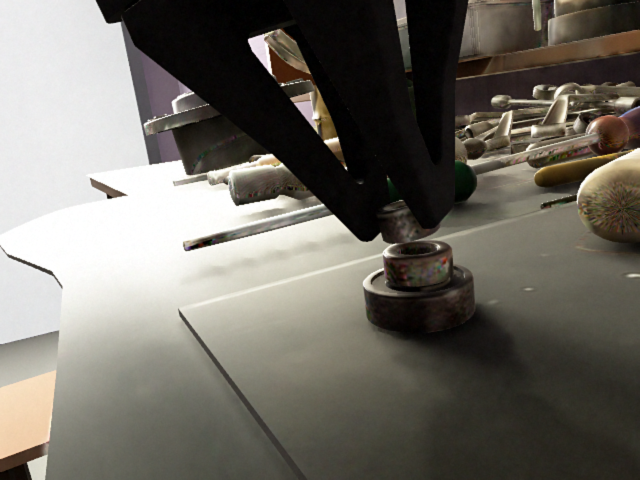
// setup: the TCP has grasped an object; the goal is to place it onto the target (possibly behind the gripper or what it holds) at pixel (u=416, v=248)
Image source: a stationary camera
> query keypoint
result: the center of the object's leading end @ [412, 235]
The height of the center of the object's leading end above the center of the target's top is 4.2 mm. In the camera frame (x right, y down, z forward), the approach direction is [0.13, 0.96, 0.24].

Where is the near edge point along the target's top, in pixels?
[417, 258]
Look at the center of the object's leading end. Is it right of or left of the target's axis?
left
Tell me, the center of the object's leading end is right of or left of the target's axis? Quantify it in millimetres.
1 mm left
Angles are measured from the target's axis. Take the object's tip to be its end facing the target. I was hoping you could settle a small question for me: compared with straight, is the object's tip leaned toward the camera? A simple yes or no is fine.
Yes
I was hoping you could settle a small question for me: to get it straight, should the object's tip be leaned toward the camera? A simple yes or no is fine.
No
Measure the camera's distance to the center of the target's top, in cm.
15.1 cm
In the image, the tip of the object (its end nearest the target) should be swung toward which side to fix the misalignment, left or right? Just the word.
left
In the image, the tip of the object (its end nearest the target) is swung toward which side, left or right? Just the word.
right
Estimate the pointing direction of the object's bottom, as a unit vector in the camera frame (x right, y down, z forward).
[0.28, 0.95, 0.17]
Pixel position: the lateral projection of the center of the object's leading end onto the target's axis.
[415, 233]
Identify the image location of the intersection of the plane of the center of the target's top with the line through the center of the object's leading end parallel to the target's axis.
[413, 250]
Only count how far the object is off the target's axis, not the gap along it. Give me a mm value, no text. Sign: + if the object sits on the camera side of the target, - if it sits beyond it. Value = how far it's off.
2
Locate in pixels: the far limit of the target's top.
[415, 239]
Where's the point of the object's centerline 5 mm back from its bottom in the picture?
[407, 217]
